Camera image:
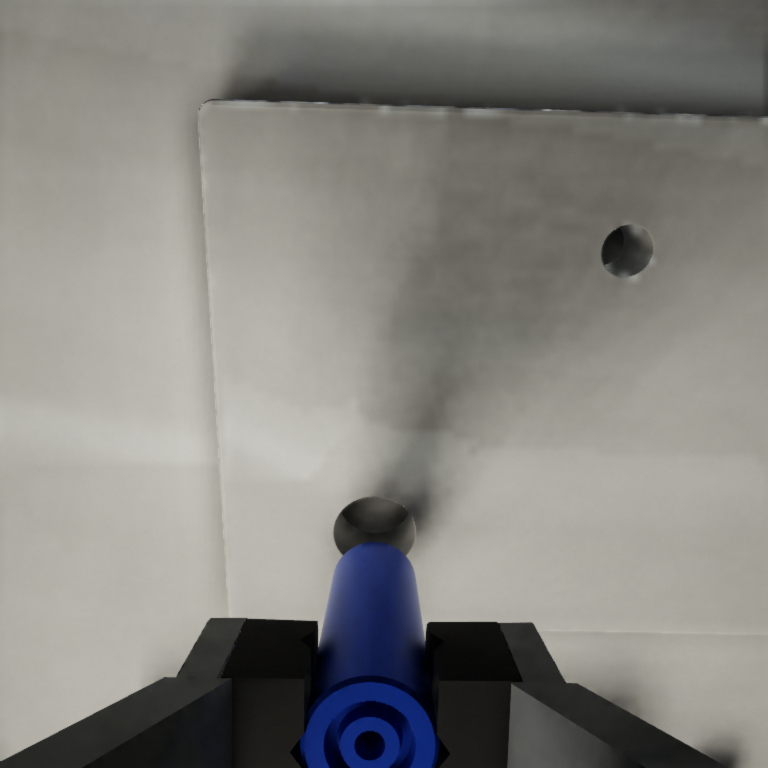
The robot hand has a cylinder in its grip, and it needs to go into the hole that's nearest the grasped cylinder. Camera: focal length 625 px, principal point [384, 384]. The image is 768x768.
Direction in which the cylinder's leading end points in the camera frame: [-0.01, -0.07, 1.00]
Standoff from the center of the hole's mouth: 10 mm

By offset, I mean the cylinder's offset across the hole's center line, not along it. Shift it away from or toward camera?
Toward

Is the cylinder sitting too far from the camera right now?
Yes
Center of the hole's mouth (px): [374, 533]

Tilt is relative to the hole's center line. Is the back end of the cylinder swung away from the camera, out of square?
No

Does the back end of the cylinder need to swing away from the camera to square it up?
Yes
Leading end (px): [374, 581]
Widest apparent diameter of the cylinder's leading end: 83 px
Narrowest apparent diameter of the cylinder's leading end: 81 px

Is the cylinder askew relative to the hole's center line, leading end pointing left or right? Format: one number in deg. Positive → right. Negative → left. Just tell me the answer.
0
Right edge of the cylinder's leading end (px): [415, 582]
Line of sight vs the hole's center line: 32°
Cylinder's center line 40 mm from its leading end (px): [371, 699]
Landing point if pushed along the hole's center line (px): [374, 552]
